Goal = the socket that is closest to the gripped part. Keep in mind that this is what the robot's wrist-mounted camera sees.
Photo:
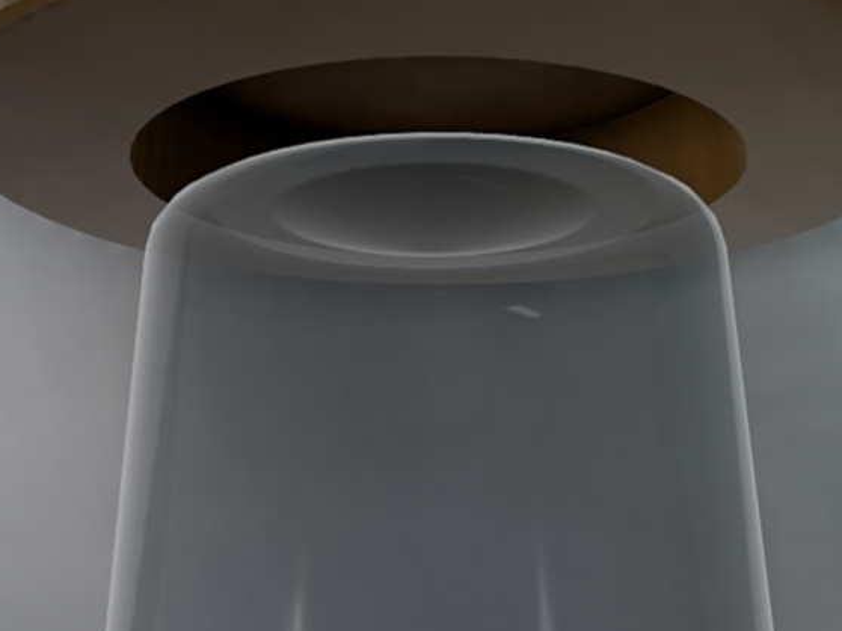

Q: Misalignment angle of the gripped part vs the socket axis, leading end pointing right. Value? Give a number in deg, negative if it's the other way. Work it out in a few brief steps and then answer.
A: Leading end at (433, 216)
30 mm back along its center line: (436, 500)
If it were straight, that would be at (433, 500)
The difference has a component of 2.9 px right
At about 9.83 px/mm, that's 2.9 / 9.83 = 0.3 mm
Its tail end leans asin(0.3 / 30) = 1° that way, so its leading end points left
Final answer: -1

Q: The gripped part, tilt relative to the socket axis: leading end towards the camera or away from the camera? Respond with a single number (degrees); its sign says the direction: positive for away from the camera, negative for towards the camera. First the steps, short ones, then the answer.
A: If it were straight, the gripped part would be seen about 74° from end-on
It's seen about 74° from end-on
Its tail end leans 74 - 74 = 0°
Final answer: 0

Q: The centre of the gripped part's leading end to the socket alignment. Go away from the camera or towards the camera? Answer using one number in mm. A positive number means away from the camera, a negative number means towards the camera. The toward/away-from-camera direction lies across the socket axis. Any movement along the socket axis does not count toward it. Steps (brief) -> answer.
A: Leading end at (433, 216), socket at (436, 182)
Gap along the axis ≈ 1.3 mm
Pushed straight in, it lands at (433, 204)
Its miss has a component of 22.2 px away from the camera
Scale that way ≈ 2.76 px/mm
Offset = 22.2 / 2.76 = 8.0 mm
Final answer: -8.0
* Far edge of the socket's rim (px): (436, 256)
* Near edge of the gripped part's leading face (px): (433, 121)
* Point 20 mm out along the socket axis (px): (436, 375)
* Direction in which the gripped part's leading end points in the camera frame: [0.00, -0.93, 0.37]
